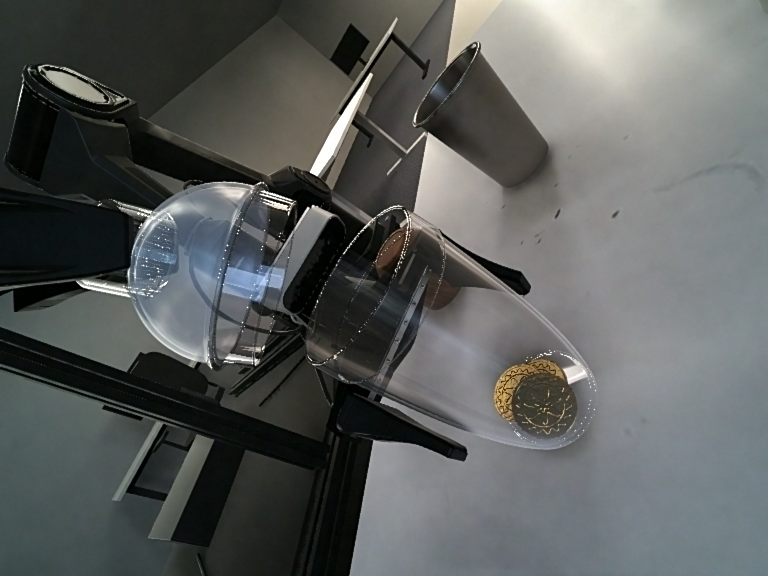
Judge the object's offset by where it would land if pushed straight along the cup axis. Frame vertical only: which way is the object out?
Toward the bottom
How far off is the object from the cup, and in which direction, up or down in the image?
18.5 mm down
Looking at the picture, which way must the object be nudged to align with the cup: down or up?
Up
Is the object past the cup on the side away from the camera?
Yes
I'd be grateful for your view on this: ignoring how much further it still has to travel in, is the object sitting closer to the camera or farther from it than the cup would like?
farther
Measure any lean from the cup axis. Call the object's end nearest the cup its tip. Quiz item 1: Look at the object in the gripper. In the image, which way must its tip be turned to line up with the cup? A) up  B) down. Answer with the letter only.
B
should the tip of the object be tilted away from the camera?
yes
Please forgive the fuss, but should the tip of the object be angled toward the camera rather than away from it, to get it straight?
No
